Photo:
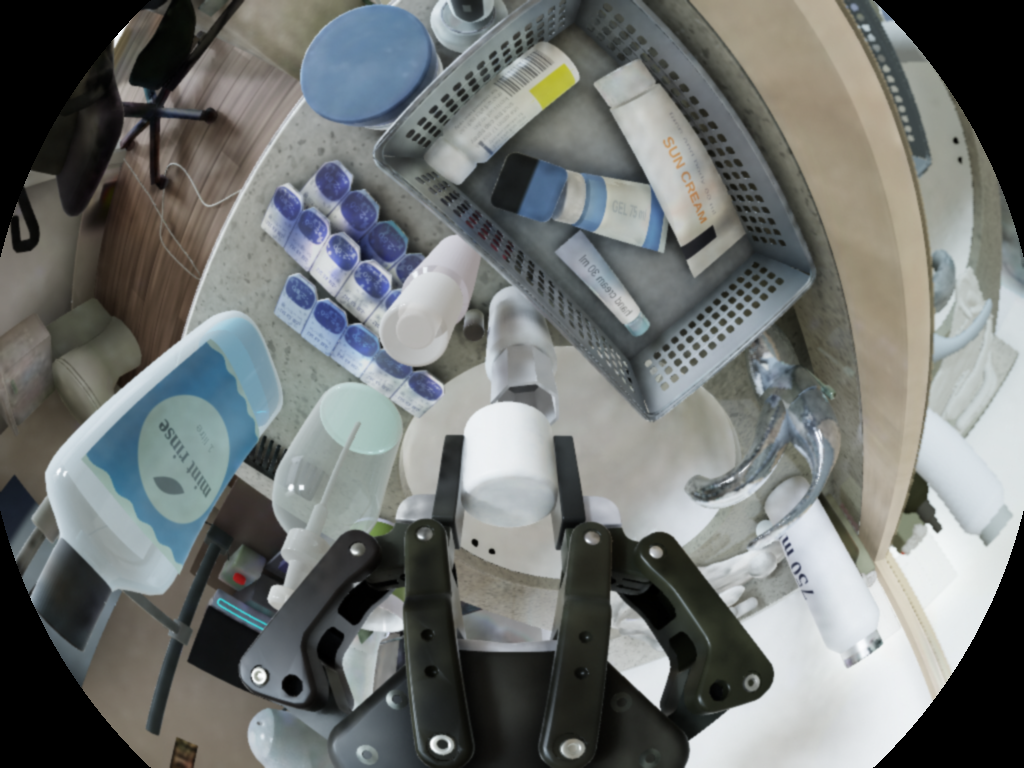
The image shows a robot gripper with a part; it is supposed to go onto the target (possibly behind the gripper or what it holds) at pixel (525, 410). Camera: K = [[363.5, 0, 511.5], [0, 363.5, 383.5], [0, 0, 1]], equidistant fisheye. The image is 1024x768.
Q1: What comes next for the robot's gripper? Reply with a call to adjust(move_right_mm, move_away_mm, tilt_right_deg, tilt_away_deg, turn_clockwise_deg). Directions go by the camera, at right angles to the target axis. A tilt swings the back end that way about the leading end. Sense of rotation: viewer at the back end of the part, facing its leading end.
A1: adjust(7.5, -5.3, 0, -4, 0)
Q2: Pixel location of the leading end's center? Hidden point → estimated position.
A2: x=507, y=432
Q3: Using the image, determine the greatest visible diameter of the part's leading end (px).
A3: 86 px
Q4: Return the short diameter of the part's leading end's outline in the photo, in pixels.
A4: 61 px
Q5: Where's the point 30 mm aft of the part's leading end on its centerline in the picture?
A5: x=509, y=494
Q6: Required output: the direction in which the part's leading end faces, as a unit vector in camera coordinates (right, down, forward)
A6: [-0.02, -0.59, 0.81]
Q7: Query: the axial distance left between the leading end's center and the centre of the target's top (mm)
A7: 7 mm
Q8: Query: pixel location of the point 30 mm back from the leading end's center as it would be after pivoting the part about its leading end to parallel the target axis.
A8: x=509, y=489
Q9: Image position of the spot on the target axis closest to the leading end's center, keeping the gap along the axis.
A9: x=526, y=421
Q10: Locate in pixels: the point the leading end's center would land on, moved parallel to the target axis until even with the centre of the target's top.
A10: x=507, y=422
